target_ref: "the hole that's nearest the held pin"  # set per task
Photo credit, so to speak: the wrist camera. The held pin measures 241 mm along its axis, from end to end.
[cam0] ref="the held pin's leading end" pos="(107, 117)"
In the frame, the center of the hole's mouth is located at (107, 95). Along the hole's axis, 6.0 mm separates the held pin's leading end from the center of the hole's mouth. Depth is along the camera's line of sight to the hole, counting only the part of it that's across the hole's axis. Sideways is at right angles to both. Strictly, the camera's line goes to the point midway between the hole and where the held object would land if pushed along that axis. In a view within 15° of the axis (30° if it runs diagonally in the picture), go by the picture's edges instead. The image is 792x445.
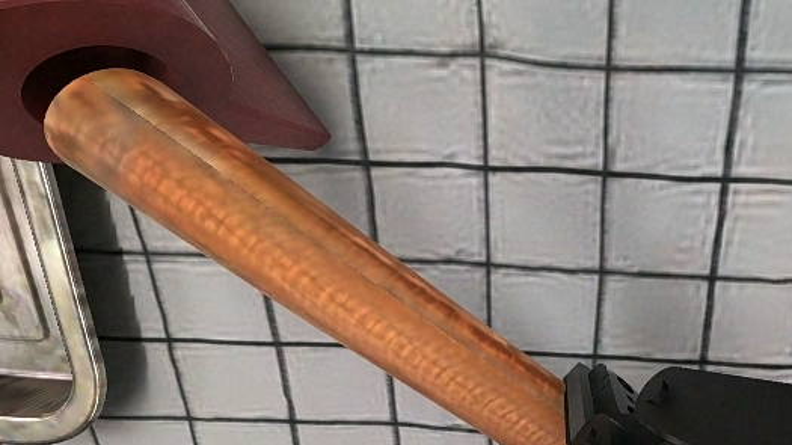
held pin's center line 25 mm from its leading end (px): (228, 201)
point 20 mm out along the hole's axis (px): (179, 178)
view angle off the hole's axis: 57°
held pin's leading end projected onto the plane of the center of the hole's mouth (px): (83, 90)
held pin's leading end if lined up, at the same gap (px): (130, 121)

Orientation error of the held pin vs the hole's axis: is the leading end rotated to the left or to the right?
left

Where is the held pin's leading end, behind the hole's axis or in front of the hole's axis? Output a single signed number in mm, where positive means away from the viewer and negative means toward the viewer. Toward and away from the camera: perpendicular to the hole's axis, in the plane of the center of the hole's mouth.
-3.1

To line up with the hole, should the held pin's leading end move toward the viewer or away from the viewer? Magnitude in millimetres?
3.1 mm away
